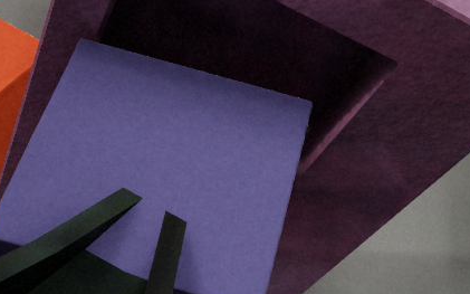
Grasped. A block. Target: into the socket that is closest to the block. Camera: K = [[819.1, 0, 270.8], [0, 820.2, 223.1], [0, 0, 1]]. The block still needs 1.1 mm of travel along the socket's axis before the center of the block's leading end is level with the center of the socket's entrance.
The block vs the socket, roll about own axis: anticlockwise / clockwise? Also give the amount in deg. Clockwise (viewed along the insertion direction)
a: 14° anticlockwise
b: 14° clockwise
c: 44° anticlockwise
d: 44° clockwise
a
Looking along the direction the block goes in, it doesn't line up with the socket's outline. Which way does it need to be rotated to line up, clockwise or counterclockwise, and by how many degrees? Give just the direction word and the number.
clockwise 14
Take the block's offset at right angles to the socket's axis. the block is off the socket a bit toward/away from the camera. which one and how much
away, 26.2 mm
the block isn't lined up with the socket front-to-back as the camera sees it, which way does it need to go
forward, toward the camera
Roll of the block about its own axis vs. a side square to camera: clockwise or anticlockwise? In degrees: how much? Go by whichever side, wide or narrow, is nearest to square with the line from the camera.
anticlockwise, 7°
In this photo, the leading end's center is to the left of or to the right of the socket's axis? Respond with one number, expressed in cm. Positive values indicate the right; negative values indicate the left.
-0.31
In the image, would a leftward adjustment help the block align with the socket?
No
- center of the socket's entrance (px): [221, 83]
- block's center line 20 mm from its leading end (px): [166, 199]
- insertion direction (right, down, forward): [0.22, -0.80, 0.55]
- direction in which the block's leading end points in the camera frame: [0.22, -0.80, 0.56]
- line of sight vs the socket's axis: 48°
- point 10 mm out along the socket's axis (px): [211, 113]
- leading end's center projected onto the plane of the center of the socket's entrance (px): [188, 139]
